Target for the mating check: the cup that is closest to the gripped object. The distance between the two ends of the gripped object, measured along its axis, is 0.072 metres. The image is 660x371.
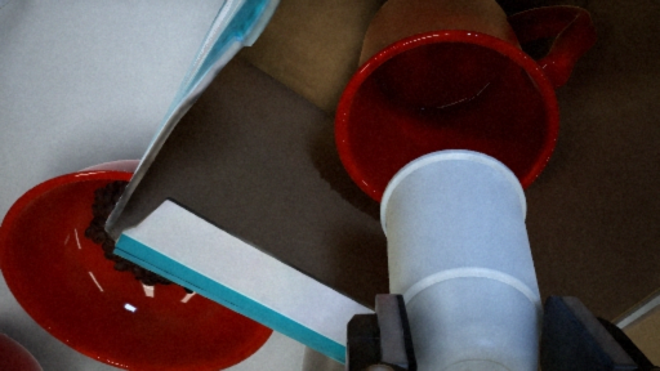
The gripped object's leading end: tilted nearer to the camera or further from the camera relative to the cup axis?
Further
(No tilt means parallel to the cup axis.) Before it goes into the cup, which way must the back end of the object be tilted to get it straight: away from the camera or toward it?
The back end must be tilted 3° away from the camera.
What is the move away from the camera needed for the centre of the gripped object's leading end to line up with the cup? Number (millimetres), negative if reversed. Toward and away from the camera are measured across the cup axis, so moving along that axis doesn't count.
13.3
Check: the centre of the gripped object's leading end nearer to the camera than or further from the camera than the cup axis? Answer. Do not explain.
Nearer
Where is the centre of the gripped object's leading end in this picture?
[451, 208]
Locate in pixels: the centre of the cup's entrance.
[444, 135]
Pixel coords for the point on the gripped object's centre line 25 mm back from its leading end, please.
[458, 258]
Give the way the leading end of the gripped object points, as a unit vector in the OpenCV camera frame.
[0.08, -0.55, 0.83]
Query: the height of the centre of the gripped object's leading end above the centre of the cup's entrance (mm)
63.9
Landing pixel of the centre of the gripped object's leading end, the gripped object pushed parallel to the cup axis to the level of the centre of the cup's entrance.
[442, 107]
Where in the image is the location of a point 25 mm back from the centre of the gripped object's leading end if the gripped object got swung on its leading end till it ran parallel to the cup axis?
[456, 262]
